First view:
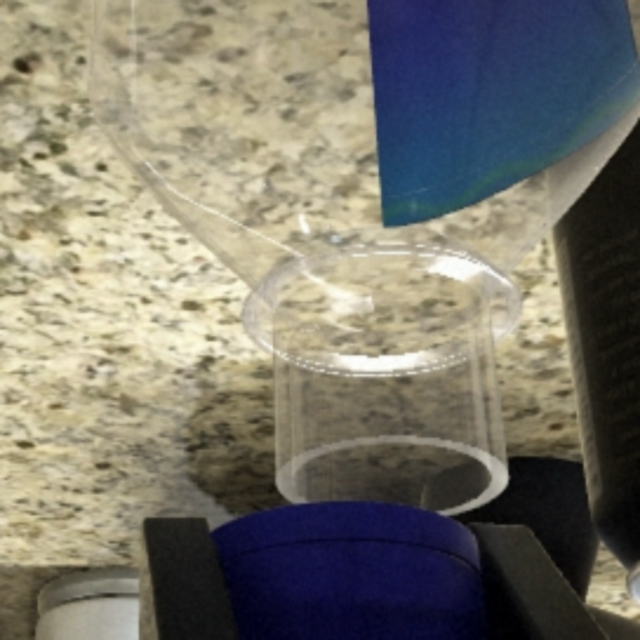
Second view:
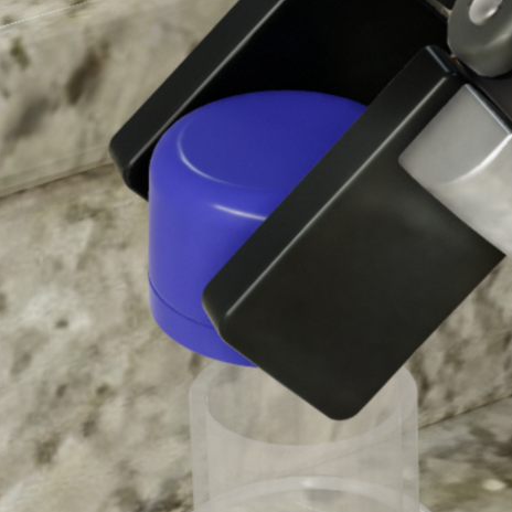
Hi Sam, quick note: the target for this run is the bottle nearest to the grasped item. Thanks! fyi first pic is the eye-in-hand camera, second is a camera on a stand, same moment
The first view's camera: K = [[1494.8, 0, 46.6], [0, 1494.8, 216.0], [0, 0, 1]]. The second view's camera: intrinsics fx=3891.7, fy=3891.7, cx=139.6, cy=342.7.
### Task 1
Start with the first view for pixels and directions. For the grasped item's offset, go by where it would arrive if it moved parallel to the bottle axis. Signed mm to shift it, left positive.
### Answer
-6.5 mm

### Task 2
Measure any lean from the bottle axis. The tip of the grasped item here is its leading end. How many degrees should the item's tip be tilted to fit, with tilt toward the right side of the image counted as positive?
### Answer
2°

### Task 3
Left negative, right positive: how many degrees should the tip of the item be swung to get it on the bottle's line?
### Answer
2°

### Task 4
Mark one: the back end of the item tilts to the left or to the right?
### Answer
right

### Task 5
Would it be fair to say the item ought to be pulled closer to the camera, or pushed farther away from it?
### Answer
pushed

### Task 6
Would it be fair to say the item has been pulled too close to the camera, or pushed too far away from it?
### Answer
pulled

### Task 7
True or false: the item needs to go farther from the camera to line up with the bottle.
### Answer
True
